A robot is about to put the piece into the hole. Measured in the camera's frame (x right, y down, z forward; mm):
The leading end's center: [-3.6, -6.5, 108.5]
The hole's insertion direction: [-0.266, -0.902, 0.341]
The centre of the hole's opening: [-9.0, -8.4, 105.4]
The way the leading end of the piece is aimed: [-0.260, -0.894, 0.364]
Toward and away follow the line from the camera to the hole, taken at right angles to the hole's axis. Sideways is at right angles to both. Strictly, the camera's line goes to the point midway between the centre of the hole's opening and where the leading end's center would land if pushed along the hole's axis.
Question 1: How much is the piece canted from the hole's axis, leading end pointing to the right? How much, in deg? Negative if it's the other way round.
0

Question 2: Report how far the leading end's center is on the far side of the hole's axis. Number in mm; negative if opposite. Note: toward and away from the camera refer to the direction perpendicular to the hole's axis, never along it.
3.8

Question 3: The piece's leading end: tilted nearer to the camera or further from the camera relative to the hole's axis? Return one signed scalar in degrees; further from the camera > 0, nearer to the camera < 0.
1

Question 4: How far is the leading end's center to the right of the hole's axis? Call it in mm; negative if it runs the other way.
4.8
